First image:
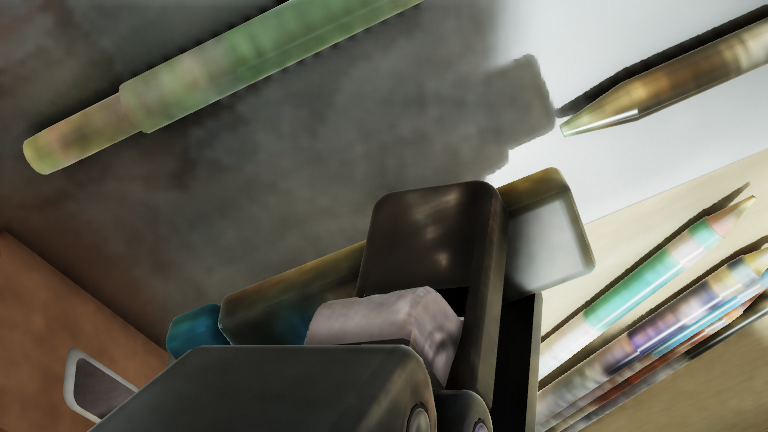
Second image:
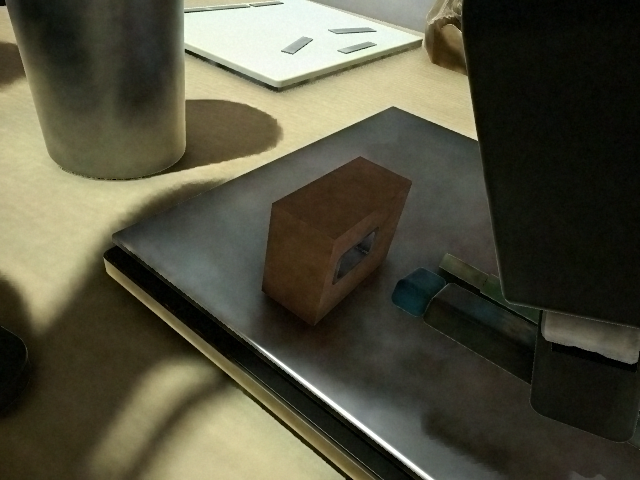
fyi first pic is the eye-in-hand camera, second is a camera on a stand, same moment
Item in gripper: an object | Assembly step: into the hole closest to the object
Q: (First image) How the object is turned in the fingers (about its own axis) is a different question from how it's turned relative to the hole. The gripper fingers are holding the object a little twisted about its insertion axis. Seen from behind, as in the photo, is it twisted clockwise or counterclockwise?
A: Clockwise
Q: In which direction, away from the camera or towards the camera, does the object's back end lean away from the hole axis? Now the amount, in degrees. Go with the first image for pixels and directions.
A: 1° towards
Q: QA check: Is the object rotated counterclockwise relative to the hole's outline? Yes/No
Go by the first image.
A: No
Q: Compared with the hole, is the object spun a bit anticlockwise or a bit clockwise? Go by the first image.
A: clockwise
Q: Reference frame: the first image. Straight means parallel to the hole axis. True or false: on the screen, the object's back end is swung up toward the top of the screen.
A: False
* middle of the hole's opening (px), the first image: (112, 400)
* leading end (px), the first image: (191, 365)
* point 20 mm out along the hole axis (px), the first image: (202, 362)
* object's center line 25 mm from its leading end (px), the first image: (310, 320)
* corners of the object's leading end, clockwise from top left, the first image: (167, 315), (220, 381), (214, 414), (158, 347)
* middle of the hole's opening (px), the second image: (356, 254)
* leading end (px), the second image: (403, 282)
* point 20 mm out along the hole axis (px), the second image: (409, 285)
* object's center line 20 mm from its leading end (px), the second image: (462, 315)
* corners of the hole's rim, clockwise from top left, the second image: (342, 257), (376, 229), (368, 252), (335, 281)
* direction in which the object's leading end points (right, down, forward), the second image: [-0.79, -0.45, 0.41]
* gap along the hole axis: 18 mm
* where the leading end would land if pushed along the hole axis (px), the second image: (356, 254)
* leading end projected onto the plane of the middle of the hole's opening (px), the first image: (111, 399)
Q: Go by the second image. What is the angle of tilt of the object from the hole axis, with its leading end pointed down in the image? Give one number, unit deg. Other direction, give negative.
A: 1
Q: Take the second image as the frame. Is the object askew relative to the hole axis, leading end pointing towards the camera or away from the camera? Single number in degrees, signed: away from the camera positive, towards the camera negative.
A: 2
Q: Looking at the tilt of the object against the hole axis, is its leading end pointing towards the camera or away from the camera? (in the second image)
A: away
